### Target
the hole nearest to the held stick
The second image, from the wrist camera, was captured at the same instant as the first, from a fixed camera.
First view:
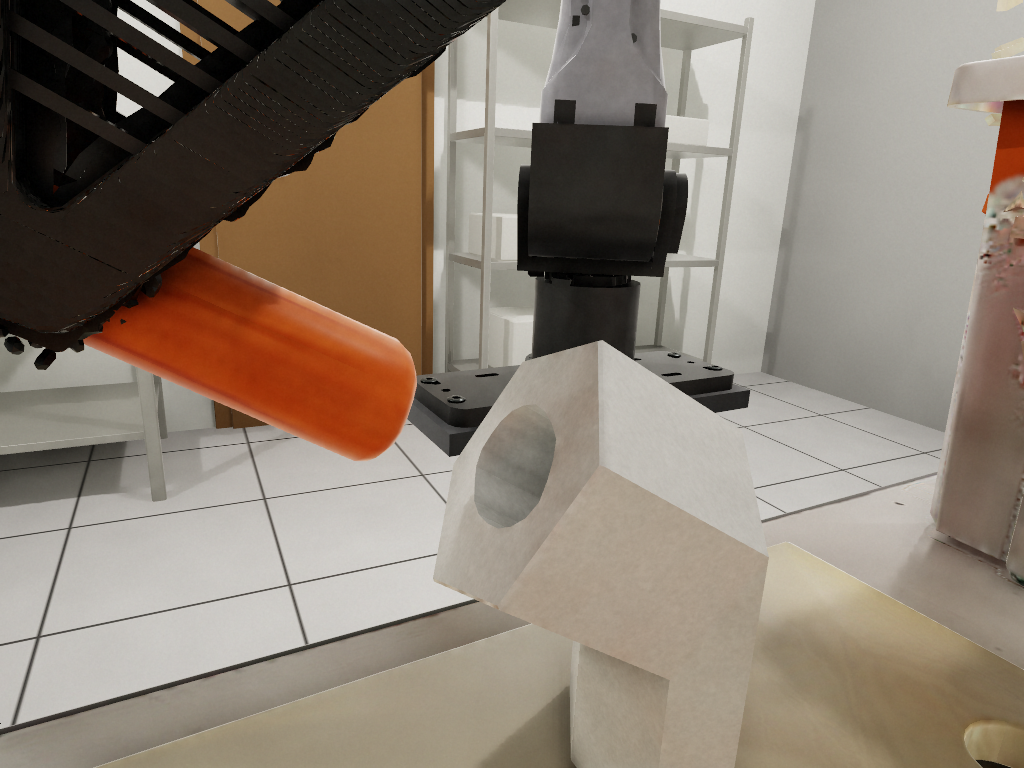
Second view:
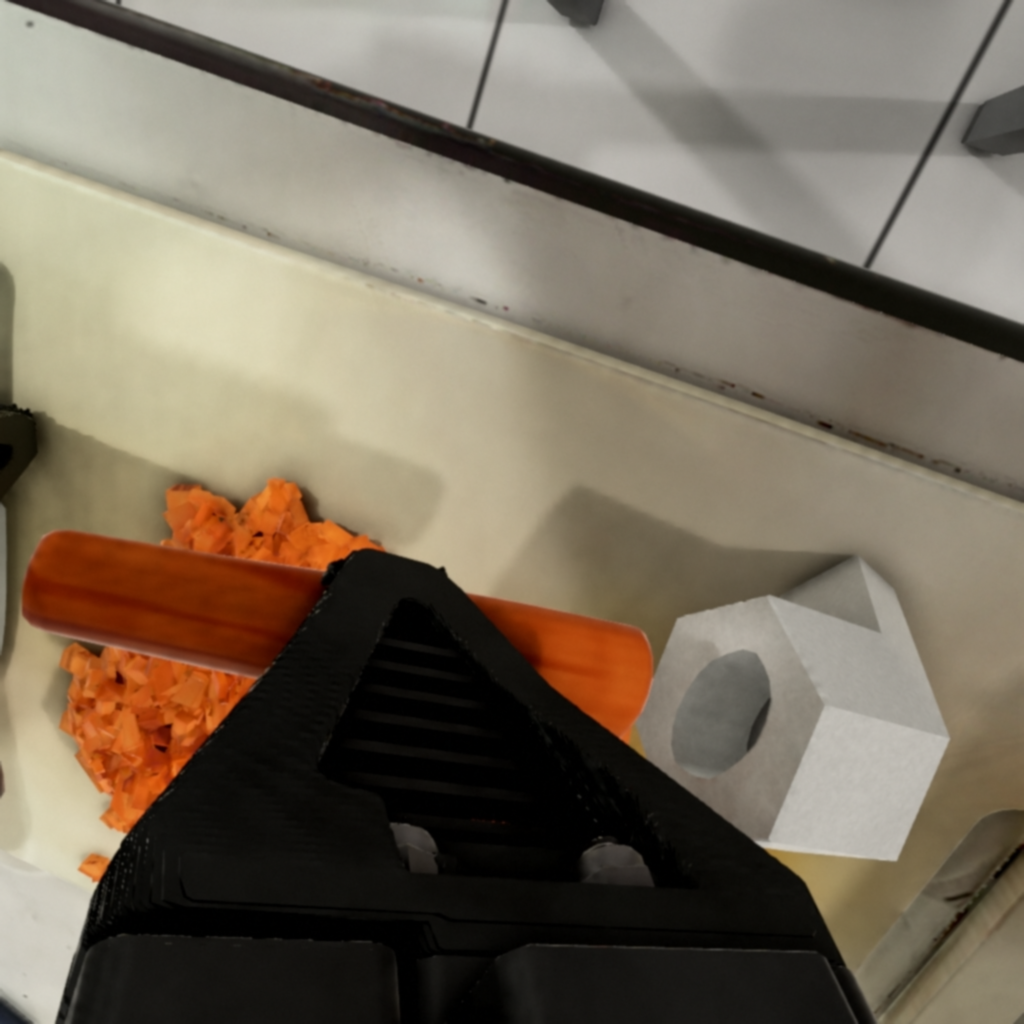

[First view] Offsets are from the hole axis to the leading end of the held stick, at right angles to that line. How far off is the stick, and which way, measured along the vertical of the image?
1 mm toward the bottom

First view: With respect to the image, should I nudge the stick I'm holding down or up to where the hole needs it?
up

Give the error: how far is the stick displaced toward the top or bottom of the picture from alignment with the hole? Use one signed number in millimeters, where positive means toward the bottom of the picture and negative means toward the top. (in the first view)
+1 mm

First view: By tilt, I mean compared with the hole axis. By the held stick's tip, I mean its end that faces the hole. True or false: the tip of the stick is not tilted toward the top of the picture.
False

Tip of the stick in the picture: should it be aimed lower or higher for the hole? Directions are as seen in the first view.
lower

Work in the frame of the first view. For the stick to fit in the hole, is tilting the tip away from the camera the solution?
No

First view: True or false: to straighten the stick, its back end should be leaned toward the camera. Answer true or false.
false
